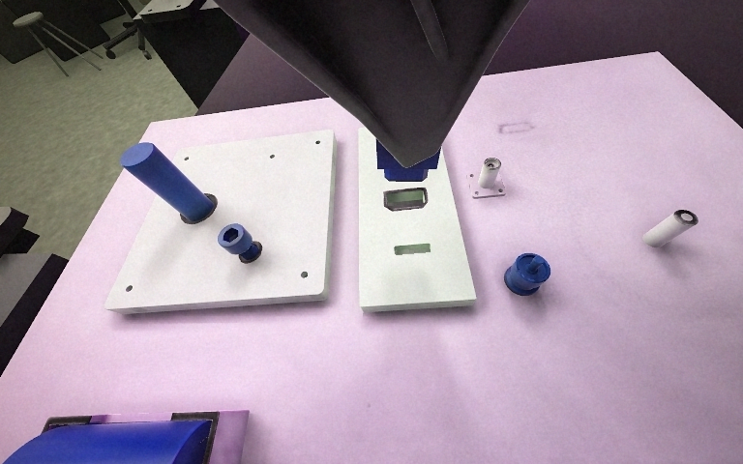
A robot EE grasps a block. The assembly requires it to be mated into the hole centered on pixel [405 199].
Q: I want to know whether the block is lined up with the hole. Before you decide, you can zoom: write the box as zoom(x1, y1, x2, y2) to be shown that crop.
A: zoom(330, 150, 480, 300)
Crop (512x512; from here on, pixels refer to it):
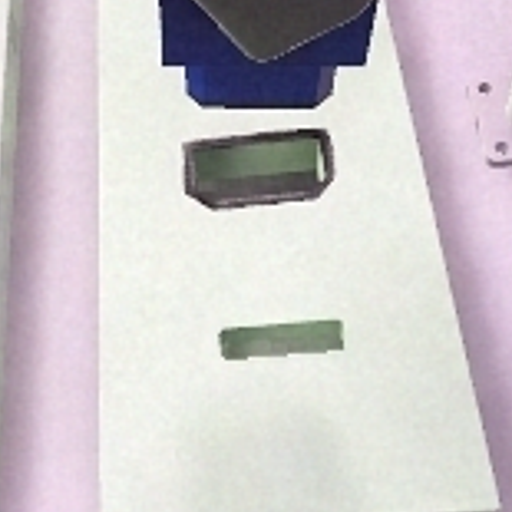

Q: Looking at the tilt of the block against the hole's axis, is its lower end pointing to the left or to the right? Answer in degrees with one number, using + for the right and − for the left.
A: -4

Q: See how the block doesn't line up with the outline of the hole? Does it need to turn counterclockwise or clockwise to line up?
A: counterclockwise

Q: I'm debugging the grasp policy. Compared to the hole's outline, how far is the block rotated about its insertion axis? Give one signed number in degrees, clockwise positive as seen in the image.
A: 5°

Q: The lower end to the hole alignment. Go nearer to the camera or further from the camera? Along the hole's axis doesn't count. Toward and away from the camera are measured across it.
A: Further

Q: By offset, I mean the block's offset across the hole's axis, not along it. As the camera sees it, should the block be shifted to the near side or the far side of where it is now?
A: the far side

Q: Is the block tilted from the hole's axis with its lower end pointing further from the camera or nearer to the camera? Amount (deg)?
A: 0°
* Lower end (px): (258, 82)
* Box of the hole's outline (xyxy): [192, 136, 324, 200]
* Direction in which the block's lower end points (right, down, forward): [0.06, 0.52, 0.85]
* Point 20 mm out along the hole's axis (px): (254, 77)
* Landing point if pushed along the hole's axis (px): (264, 243)
